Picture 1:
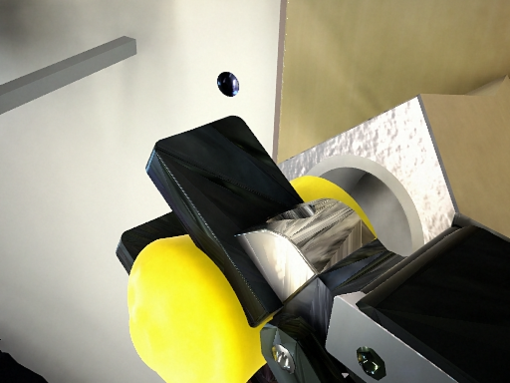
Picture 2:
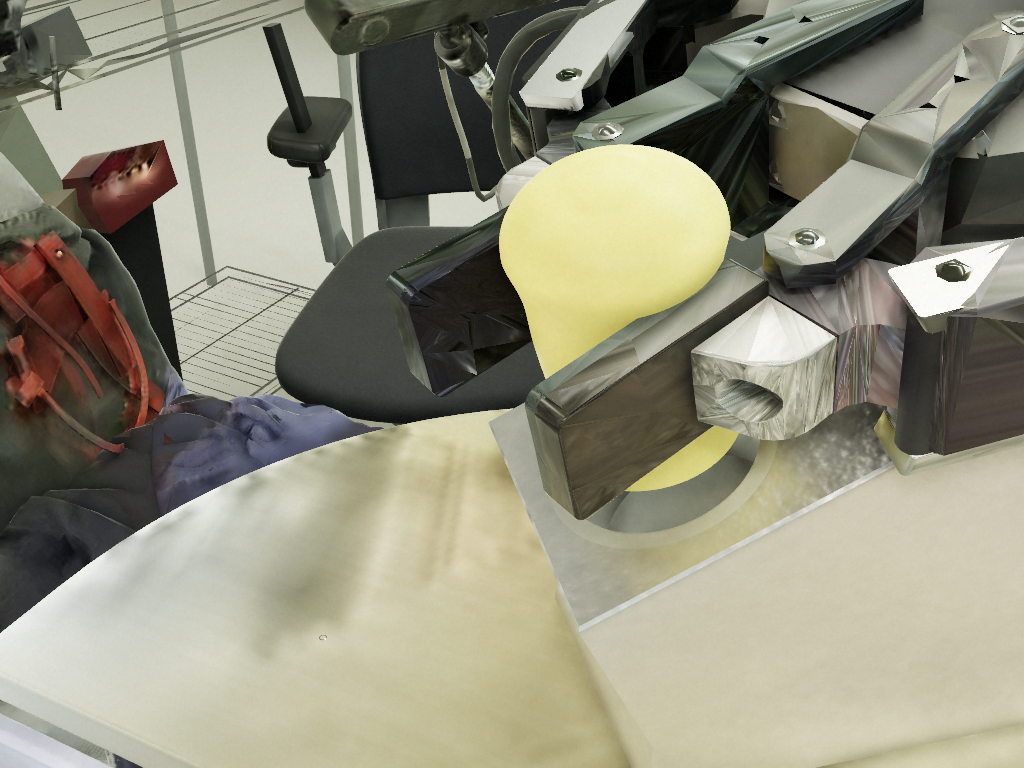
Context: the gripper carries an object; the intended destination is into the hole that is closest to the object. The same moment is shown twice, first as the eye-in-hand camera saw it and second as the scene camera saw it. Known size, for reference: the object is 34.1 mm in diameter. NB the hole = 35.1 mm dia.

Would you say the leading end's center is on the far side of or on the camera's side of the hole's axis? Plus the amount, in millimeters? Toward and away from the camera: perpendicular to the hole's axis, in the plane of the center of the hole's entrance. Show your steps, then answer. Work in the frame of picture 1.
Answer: Picture 1: leading end at [325, 244], hole at [349, 238]
Picture 2: leading end at [640, 412], hole at [658, 451]
Let g be the gap along the axis, d the offset away from picture 1's camera, and s the offset downward in picture 1
s ≈ 0.1 mm
In picture 1 it looks 5.6 mm out along the axis: 0.63 g + 0.77 d = 5.6
In picture 2 it looks 7.1 mm out along the axis: 0.72 g - 0.7 d + 0.03 s = 7.1
Solving: g = 9.4 mm, d = -0.4 mm
Answer: Camera's side, 0.4 mm
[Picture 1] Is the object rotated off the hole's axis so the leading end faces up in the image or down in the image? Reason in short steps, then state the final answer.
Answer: Leading end at [325, 244]
30 mm back along its center line: [224, 299]
If it were straight, that would be at [226, 269]
The difference has a component of 28.4 px down in the image
At about 5.06 px/mm, that's 28.4 / 5.06 = 5.6 mm
Its back end leans asin(5.6 / 30) = 11° that way, so its leading end points up in the image
Answer: Up
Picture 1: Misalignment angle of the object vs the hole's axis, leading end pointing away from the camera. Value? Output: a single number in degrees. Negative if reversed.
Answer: -8
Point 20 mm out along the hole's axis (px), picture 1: [293, 252]
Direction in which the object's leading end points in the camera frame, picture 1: [0.76, -0.31, 0.57]
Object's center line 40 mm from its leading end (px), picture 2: [611, 226]
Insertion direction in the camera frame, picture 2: [0.39, 0.69, 0.61]
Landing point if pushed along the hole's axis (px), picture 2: [658, 449]
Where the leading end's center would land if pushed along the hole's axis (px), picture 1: [350, 238]
